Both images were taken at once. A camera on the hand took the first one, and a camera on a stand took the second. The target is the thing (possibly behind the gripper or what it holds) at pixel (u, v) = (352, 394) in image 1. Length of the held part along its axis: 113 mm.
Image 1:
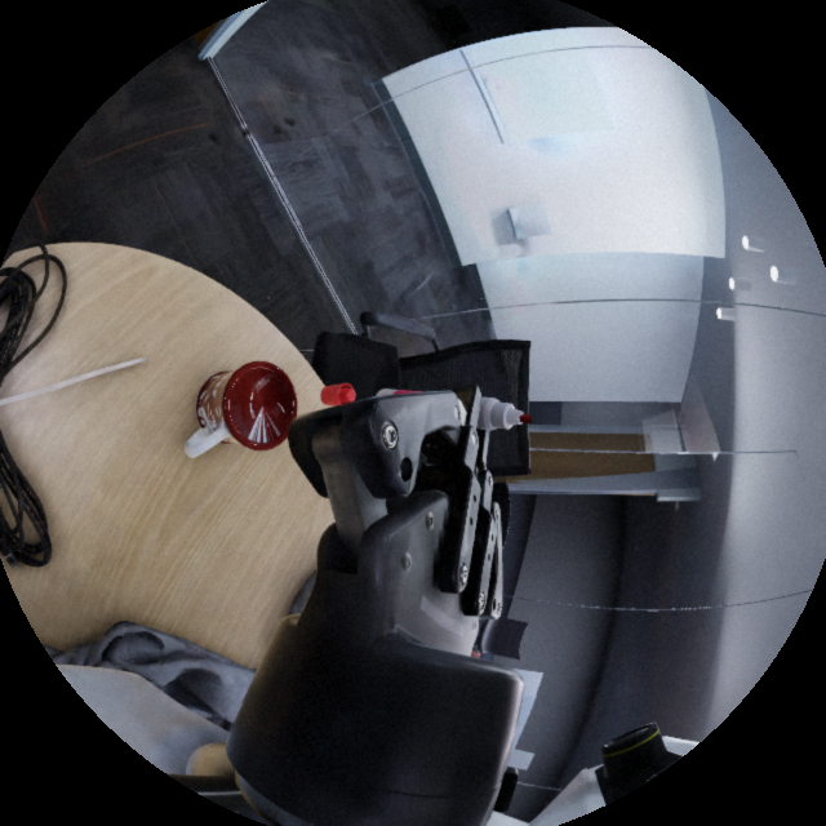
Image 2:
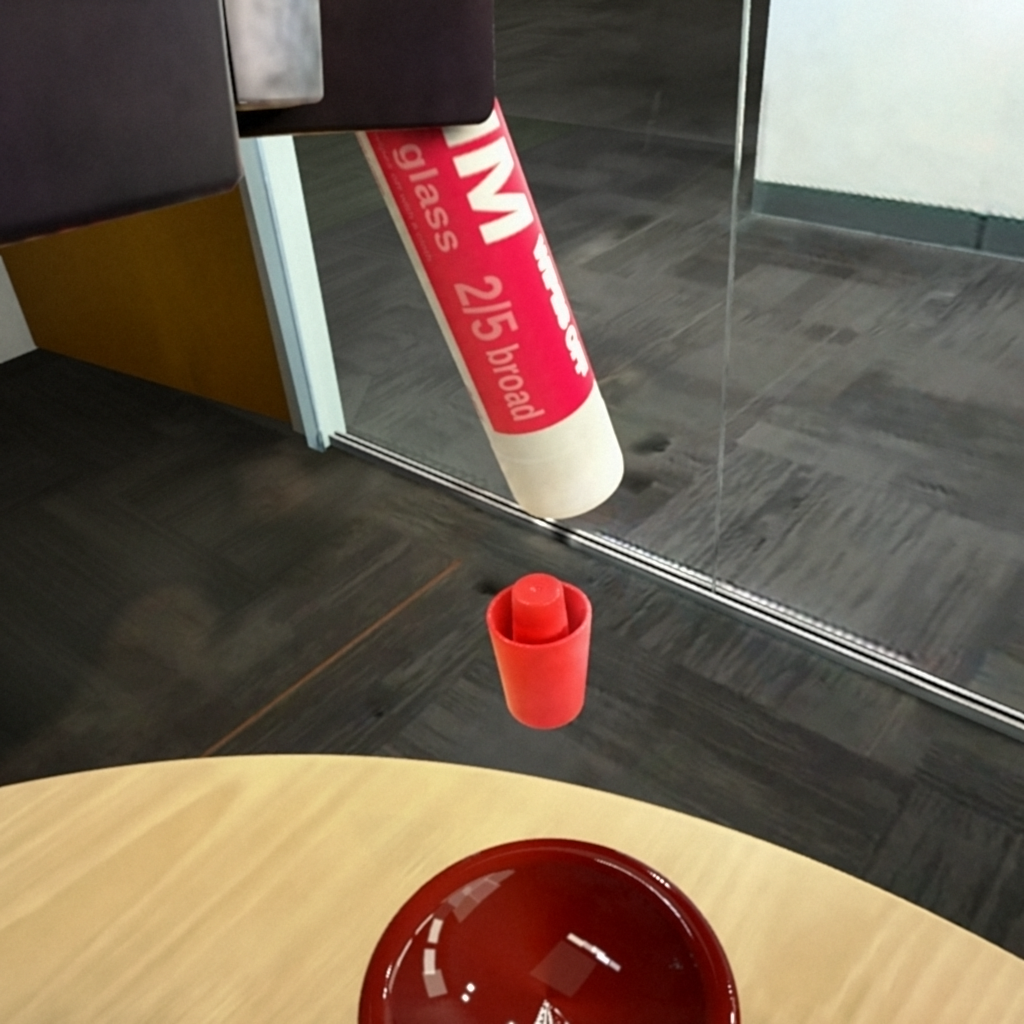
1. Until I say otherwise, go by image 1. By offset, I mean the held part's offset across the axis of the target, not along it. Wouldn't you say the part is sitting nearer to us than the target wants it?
No
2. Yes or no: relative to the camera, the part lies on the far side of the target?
Yes
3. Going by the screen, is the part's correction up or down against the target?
The correction is up on the screen.
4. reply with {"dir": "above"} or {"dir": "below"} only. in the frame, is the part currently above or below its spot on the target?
{"dir": "below"}
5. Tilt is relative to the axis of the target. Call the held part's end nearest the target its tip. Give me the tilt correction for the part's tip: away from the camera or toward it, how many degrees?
Toward the camera, 16°
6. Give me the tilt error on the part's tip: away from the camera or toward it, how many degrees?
Away from the camera, 16°
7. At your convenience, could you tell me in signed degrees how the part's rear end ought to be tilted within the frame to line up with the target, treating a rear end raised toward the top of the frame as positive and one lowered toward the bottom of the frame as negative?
+5°
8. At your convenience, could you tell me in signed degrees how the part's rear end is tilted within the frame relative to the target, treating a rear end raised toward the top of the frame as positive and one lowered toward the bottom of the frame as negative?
-5°
